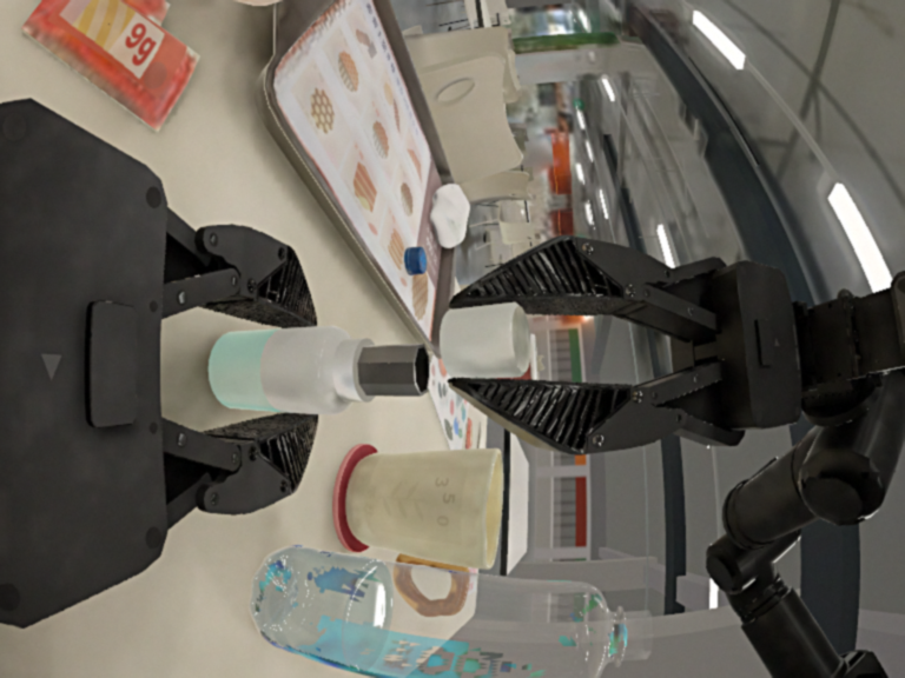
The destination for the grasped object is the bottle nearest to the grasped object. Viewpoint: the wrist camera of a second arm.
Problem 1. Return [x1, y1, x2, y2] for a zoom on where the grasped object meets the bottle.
[340, 230, 550, 440]
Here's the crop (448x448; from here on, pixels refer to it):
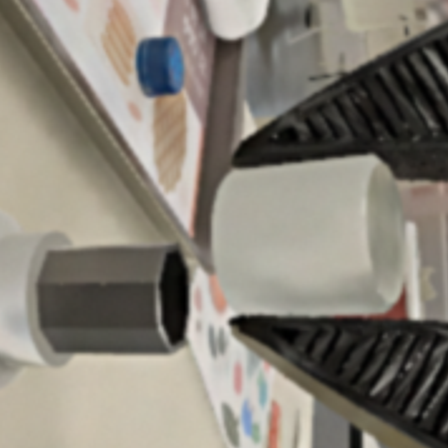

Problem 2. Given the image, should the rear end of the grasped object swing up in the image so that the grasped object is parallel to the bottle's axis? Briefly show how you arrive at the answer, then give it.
Leading end at (246, 244)
20 mm back along its center line: (352, 235)
If it were straight, that would be at (357, 240)
The difference has a component of 4.1 px up in the image
At about 5.76 px/mm, that's 4.1 / 5.76 = 0.7 mm
Its rear end leans asin(0.7 / 20) = 2° that way, so its leading end points down in the image
Answer: No

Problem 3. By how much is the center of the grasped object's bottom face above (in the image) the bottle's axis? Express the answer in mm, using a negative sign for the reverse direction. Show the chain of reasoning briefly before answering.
Leading end at (246, 244), bottle at (175, 298)
Gap along the axis ≈ 14.8 mm
Pushed straight on, it lands at (168, 246)
Its miss has a component of 51.6 px up in the image
Scale that way ≈ 5.36 px/mm
Offset = 51.6 / 5.36 = 9.6 mm
Answer: +9.6

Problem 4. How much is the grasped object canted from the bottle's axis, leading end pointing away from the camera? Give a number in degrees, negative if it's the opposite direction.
+11

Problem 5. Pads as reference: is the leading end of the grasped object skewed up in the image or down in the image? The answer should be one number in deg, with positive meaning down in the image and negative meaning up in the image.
0

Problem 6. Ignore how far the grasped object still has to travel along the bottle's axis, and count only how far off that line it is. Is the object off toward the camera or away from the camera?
toward the camera

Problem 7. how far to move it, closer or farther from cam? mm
farther, 3.3 mm
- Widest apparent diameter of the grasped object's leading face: 150 px
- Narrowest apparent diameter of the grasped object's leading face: 64 px
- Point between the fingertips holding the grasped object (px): (232, 238)
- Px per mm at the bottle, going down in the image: 5.3
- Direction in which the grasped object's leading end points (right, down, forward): [-0.90, 0.08, 0.43]
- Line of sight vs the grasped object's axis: 65 degrees
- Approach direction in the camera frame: [-0.97, 0.04, 0.25]
